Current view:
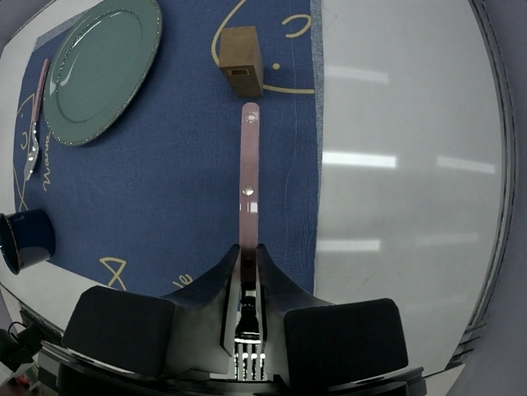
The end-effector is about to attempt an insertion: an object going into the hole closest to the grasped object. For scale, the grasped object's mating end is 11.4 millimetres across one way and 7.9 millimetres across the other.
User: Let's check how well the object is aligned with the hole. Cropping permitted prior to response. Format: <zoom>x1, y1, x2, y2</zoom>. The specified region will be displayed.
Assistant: <zoom>190, 20, 310, 140</zoom>
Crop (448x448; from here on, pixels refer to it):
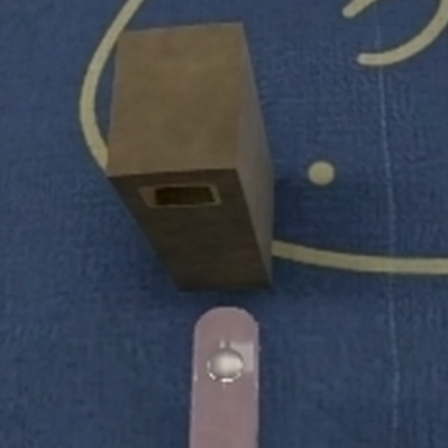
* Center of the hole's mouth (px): (180, 196)
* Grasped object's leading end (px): (227, 313)
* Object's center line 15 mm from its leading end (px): (225, 390)
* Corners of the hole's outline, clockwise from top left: (144, 188), (208, 184), (215, 203), (154, 206)
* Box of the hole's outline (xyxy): [144, 184, 215, 206]
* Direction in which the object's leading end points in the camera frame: [0.01, -1.00, 0.01]
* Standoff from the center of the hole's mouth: 25.3 mm
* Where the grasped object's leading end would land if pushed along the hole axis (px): (231, 190)

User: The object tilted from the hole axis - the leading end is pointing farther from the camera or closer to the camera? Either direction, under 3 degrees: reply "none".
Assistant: Farther

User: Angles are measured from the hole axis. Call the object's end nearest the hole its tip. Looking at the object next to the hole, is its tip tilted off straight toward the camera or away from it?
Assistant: Its tip is tilted off away from the camera.

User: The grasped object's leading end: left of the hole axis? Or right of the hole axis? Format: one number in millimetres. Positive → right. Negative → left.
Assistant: 9.5

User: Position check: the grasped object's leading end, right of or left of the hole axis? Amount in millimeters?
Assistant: Right, 9.5 mm

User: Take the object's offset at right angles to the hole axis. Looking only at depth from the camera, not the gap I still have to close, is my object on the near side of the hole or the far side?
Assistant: It's on the near side.

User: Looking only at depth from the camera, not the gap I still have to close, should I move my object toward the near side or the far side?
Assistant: Toward the far side.
